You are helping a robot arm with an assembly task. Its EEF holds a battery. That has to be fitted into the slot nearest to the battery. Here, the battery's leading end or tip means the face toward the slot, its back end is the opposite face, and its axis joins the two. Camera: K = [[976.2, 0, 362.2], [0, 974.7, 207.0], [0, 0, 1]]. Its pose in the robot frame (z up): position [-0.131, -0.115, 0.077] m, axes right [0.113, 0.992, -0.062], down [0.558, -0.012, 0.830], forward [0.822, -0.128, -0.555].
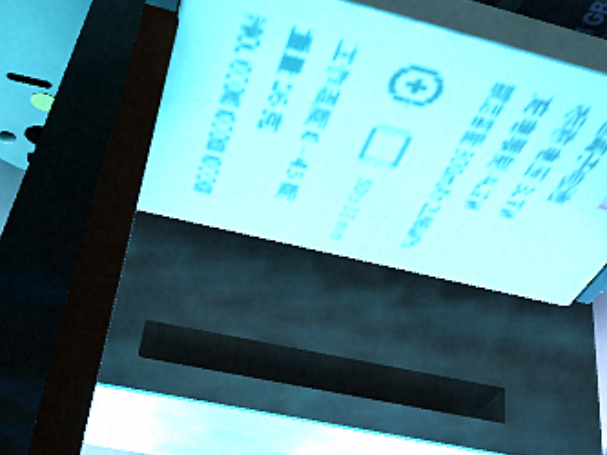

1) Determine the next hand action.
Swing the battery's back end 6° down in the image, pivoting on its leading end. Shift the battery 5 mm right. Then guide it straight in.
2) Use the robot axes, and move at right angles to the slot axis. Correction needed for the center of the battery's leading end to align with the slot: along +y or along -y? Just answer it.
+y
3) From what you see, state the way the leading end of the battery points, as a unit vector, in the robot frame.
[0.91, -0.41, 0.10]
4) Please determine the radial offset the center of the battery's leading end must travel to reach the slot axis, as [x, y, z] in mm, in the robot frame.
[1.8, 4.2, -0.2]
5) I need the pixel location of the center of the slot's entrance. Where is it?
[330, 373]
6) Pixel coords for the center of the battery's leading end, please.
[369, 247]
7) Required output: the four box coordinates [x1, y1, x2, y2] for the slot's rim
[137, 319, 505, 423]
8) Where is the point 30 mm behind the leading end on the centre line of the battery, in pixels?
[480, 50]
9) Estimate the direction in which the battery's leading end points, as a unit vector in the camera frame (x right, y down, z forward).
[-0.31, 0.60, 0.74]
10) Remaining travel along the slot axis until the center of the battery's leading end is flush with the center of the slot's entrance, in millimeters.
34 mm
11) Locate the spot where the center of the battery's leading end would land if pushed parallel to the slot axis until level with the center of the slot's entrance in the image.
[297, 368]
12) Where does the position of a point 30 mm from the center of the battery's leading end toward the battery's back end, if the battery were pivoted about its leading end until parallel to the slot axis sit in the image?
[472, 73]
